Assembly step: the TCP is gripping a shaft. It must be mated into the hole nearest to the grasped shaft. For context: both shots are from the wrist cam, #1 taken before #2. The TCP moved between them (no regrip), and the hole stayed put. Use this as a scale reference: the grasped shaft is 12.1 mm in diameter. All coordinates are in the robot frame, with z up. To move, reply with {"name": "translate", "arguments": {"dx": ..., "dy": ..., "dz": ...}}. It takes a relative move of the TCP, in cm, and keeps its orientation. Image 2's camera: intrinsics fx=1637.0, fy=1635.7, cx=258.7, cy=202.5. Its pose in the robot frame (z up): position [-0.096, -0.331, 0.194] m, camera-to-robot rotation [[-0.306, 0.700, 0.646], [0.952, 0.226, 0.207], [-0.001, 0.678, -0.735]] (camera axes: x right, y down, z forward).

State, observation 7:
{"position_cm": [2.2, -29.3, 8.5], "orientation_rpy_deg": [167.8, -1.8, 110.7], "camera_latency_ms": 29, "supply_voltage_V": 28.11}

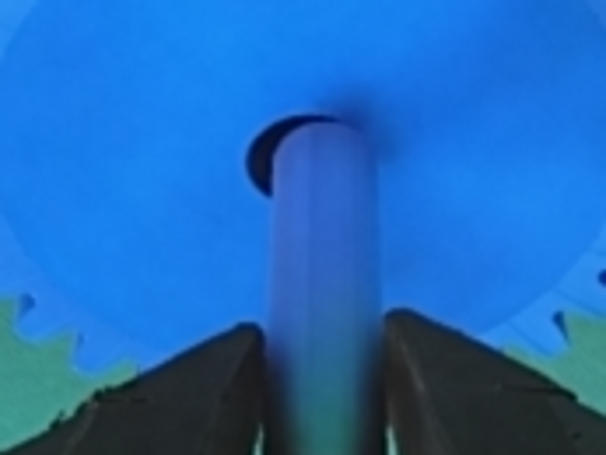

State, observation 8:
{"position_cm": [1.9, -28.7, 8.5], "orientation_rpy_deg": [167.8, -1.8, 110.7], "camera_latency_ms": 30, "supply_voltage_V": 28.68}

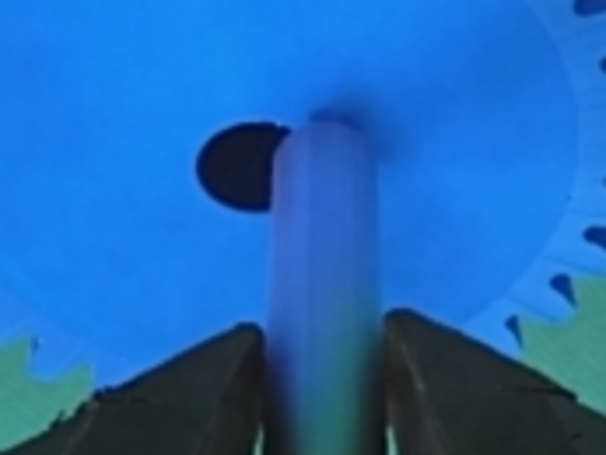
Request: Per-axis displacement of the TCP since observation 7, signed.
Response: [-0.3, 0.6, 0.0]

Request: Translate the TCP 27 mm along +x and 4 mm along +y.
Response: {"name": "translate", "arguments": {"dx": 2.7, "dy": 0.4, "dz": 0.0}}
